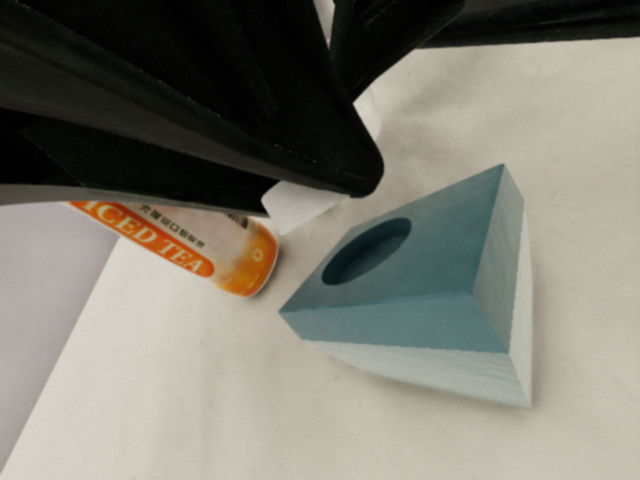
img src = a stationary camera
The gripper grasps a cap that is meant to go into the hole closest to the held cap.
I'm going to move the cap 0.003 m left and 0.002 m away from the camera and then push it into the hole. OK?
Not yet. That move goes the wrong way. Tilt the cap's tail end 5 deg left and 4 deg toward the camera, pivoting on its leading end. Move the cap 0.003 m right and 0.002 m away from the camera. Then slide it straight in.
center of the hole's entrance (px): (363, 249)
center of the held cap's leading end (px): (322, 209)
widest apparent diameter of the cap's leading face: 99 px
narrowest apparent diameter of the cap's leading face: 4 px
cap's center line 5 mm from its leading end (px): (314, 195)
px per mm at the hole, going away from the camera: 1.0
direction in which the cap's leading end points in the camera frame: [0.51, 0.85, 0.14]
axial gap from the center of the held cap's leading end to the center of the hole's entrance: 0.019 m
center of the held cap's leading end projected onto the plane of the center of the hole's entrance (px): (357, 256)
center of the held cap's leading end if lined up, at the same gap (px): (330, 203)
